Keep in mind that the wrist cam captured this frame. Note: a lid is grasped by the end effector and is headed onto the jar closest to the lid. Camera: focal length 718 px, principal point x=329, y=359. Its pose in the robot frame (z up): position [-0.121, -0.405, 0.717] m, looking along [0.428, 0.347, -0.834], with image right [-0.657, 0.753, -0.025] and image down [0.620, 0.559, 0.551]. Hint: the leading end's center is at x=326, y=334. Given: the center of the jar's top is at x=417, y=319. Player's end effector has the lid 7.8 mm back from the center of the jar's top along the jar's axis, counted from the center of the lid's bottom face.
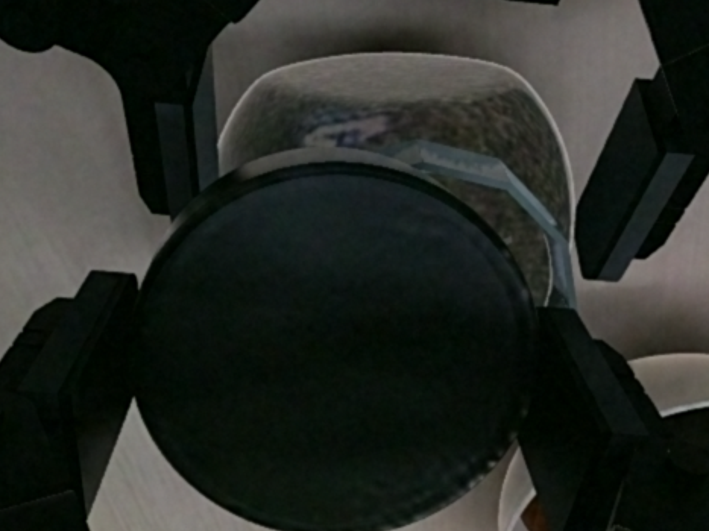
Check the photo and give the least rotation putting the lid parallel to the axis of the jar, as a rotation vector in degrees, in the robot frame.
[-4, 8, 0]

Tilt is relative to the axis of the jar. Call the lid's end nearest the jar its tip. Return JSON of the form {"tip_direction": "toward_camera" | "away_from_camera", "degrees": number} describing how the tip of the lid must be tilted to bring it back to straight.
{"tip_direction": "toward_camera", "degrees": 9}

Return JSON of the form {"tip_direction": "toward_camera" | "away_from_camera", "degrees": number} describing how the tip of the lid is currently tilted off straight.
{"tip_direction": "away_from_camera", "degrees": 9}

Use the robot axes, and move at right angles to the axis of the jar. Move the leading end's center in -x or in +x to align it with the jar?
-x

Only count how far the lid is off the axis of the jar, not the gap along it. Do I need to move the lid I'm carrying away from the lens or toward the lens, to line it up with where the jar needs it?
I need to move it away from the lens.

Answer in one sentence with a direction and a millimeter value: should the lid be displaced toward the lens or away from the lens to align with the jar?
It should be displaced 2.3 mm away from the lens.

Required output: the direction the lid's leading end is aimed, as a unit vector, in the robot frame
[0.14, 0.07, -0.99]

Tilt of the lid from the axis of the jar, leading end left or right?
left

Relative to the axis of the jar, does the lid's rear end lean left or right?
right

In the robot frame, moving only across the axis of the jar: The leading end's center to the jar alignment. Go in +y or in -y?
+y
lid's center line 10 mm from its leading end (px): x=326, y=357
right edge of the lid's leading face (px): x=509, y=321
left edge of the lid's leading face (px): x=144, y=347
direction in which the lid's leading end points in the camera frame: [-0.01, -0.42, 0.91]
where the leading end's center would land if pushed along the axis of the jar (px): x=327, y=313
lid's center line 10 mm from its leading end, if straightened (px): x=324, y=365
